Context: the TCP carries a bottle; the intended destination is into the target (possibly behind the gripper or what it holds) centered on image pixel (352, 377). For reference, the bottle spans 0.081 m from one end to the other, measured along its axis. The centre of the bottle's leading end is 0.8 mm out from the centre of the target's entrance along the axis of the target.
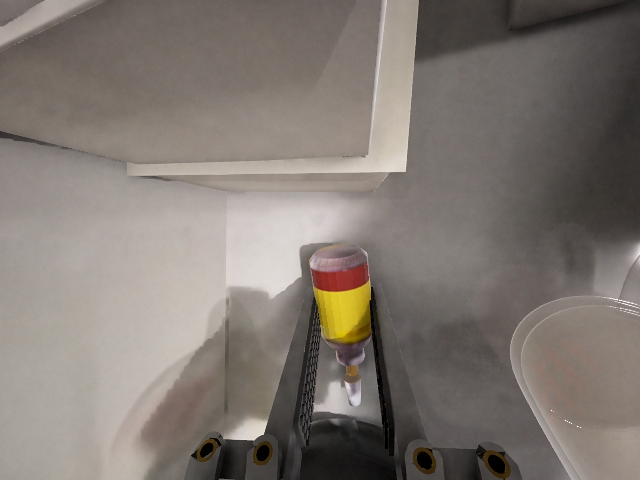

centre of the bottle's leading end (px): [352, 371]
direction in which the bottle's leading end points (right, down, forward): [0.14, 0.96, 0.23]
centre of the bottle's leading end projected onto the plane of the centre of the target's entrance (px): [352, 372]
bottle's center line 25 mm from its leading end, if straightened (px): [348, 334]

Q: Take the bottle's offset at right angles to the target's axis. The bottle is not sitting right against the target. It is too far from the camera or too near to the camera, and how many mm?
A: Too far from the camera, by 4.4 mm.

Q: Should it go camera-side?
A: Yes.

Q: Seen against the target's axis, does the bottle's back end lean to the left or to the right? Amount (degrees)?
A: left, 1.1°

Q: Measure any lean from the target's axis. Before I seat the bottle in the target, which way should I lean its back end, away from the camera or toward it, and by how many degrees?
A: Away from the camera, by 7.1 degrees.

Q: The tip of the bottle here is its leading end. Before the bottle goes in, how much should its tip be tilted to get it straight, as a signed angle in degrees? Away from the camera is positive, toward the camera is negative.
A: -7.1°
